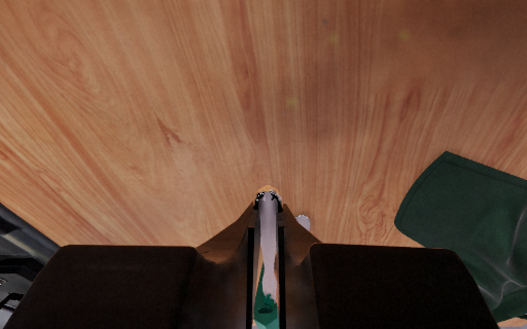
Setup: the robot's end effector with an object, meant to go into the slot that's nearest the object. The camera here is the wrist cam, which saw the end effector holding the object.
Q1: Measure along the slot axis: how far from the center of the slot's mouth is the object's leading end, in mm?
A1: Unclear from this far: about 0 to 18 mm. A closer look would settle it.
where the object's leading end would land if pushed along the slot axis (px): (270, 308)
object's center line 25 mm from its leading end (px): (269, 299)
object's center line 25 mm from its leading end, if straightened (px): (267, 298)

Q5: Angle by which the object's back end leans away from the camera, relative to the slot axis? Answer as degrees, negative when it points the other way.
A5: -3.7

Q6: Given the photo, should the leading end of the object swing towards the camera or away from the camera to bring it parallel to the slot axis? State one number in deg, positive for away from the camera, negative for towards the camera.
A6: -3.7
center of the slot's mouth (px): (265, 310)

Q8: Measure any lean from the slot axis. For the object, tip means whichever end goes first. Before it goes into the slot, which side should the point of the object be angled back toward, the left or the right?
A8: It should be angled back toward the right.
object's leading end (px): (269, 307)
